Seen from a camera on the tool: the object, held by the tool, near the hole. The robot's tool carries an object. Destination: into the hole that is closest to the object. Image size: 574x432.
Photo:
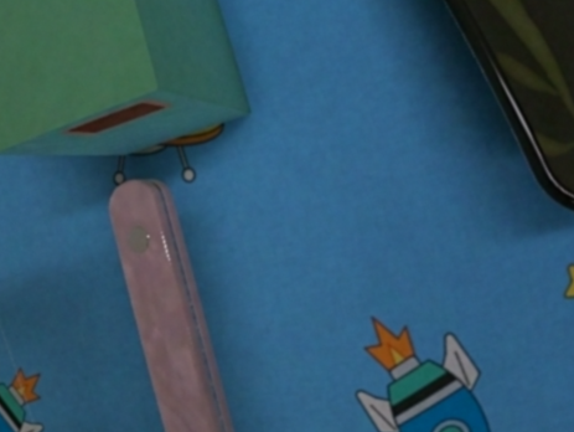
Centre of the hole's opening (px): (116,119)
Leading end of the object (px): (134,181)
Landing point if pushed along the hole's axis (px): (119,123)
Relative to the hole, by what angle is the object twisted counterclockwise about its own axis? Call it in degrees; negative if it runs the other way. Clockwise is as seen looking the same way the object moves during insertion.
13
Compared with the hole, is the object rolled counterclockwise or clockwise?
Counterclockwise
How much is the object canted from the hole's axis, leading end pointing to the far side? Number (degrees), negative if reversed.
7
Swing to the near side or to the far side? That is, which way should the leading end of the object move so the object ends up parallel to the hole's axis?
Near side
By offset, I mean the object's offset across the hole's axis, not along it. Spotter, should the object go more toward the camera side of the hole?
Yes
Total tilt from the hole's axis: 7°
